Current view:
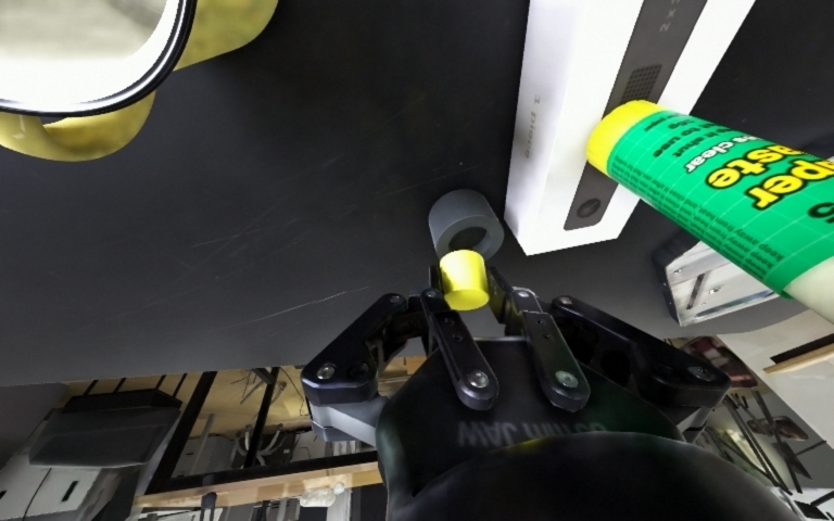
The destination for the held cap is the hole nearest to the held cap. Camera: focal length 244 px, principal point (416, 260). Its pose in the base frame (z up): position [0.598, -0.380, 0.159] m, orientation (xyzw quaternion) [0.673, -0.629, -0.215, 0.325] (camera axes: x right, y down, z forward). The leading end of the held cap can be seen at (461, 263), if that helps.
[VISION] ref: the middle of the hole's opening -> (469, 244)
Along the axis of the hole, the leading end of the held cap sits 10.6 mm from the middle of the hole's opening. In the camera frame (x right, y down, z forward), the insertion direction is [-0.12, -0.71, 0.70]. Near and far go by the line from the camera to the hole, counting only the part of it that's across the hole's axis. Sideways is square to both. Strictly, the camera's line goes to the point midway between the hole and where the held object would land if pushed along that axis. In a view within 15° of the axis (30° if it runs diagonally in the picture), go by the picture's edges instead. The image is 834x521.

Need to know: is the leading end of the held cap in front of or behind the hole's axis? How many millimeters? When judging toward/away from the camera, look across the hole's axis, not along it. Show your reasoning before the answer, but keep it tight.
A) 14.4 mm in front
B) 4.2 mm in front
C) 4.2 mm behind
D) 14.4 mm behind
Leading end at (461, 263), hole at (469, 244)
Gap along the axis ≈ 10.6 mm
Pushed straight in, it lands at (457, 253)
Its miss has a component of 4.0 px away from the viewer
Scale that way ≈ 0.96 px/mm
Offset = 4.0 / 0.96 = 4.2 mm
=> C
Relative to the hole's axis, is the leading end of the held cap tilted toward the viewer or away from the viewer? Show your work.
Leading end at (461, 263)
20 mm back along its center line: (464, 288)
If it were straight, that would be at (469, 285)
The difference has a component of 1.4 px away from the viewer
At about 0.91 px/mm, that's 1.4 / 0.91 = 1.5 mm
Its back end leans asin(1.5 / 20) = 4° that way, so its leading end points toward the viewer
=> Toward
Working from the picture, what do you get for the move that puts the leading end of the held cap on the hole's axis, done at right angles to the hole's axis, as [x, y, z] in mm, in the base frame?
[8.7, -6.9, 0.0]
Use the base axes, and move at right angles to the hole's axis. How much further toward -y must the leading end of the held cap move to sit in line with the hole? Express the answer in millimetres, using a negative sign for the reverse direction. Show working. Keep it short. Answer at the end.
Move to the right ≈ 10.2 mm, along [0.49, -0.87, 0.00]
Move away from the viewer ≈ -4.2 mm, along [-0.87, -0.49, 0.00]
y: 10.2 × -0.87 + -4.2 × -0.49 = -6.8 mm
=> 6.8
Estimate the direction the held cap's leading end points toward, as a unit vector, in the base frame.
[0.15, -0.12, -0.98]
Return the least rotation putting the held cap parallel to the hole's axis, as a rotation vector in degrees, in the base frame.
[7, 9, 0]
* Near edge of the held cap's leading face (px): (455, 250)
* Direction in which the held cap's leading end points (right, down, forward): [0.02, -0.80, 0.60]
